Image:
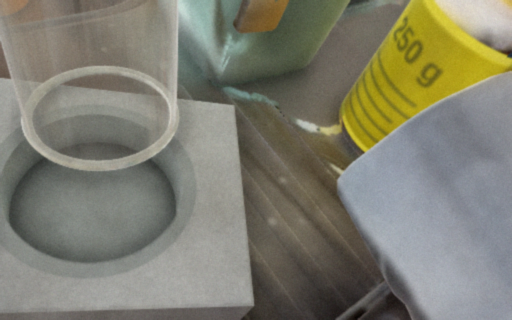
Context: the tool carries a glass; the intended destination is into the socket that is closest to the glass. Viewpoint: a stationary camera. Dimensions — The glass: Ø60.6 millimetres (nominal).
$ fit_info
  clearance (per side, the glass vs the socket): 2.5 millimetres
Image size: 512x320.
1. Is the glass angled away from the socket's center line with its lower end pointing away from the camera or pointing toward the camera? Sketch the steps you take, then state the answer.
If it were straight, the glass would be seen about 39° from end-on
It's seen about 47° from end-on
Its top leans 47 - 39 = 8° away from the camera, so its lower end points toward the camera
Final answer: toward
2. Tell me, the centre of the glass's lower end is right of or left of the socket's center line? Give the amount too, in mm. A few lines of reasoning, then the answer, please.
Lower end at (104, 116), socket at (97, 180)
Gap along the axis ≈ 4.5 mm
Pushed straight in, it lands at (104, 123)
Its miss has a component of 7.4 px right
Scale that way ≈ 2.64 px/mm
Offset = 7.4 / 2.64 = 2.8 mm
Final answer: right, 2.8 mm
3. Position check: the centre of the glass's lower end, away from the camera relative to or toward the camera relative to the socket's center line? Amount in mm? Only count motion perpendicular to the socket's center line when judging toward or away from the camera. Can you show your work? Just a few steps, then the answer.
Lower end at (104, 116), socket at (97, 180)
Gap along the axis ≈ 4.5 mm
Pushed straight in, it lands at (104, 123)
Its miss has a component of 57.3 px away from the camera
Scale that way ≈ 2.03 px/mm
Offset = 57.3 / 2.03 = 28.2 mm
Final answer: away, 28.2 mm
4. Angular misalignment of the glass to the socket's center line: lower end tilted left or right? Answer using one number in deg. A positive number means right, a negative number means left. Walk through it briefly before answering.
Lower end at (104, 116)
30 mm back along its center line: (97, 55)
If it were straight, that would be at (104, 63)
The difference has a component of 7.7 px left
At about 2.97 px/mm, that's 7.7 / 2.97 = 2.6 mm
Its top leans asin(2.6 / 30) = 5° that way, so its lower end points right
Final answer: +5
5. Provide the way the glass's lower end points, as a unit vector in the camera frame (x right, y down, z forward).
[-0.17, 0.66, 0.73]
